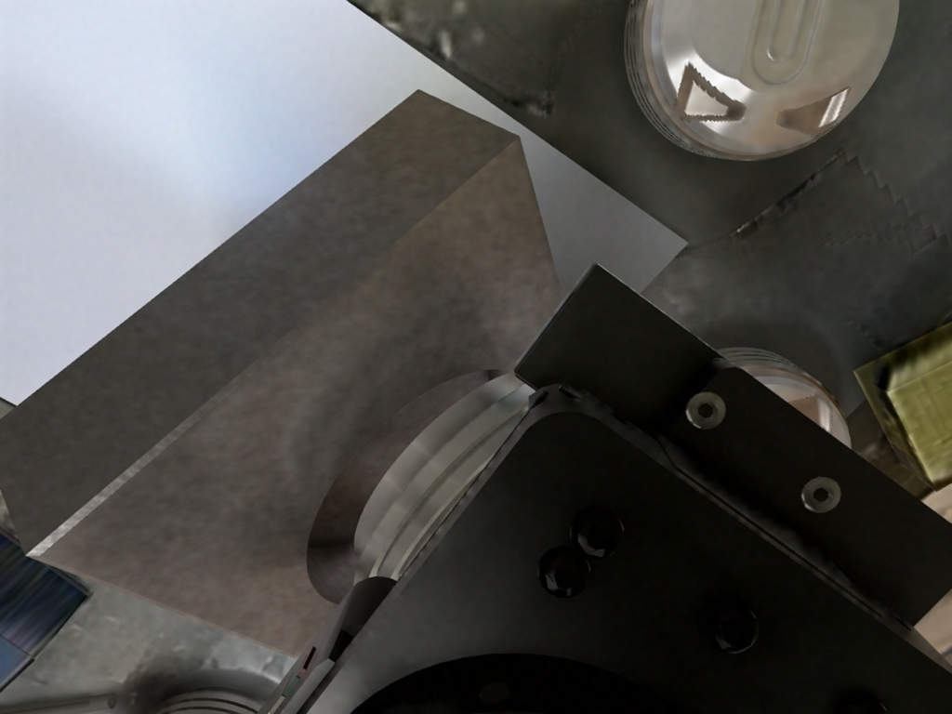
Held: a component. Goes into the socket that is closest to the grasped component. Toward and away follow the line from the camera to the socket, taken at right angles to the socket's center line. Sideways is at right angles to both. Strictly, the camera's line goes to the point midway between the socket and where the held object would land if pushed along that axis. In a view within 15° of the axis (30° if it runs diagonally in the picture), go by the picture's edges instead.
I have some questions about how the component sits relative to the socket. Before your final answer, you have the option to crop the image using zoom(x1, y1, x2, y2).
zoom(210, 144, 780, 714)
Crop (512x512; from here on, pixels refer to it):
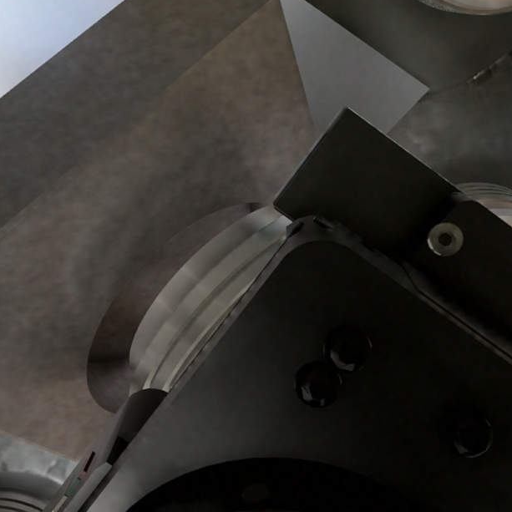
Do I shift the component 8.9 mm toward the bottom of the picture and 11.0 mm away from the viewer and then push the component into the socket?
No. Tilt the component's back end 9° toward the viewer, pivoting on its leading end. Then make that move, and push it straight in.
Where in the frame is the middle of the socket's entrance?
x=203, y=313
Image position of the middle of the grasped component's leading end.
x=224, y=293
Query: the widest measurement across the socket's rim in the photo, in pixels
267 px
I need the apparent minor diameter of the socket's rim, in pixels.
133 px
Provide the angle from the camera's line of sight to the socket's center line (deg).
60°
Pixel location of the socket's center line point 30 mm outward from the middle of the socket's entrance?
x=265, y=376
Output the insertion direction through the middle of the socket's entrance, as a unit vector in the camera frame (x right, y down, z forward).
[-0.64, -0.51, 0.57]
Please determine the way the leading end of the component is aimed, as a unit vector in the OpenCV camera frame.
[-0.67, -0.60, 0.45]
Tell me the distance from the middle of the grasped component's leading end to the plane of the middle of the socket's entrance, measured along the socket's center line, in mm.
6.8 mm
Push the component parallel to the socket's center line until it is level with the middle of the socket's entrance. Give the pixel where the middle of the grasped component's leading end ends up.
x=210, y=280
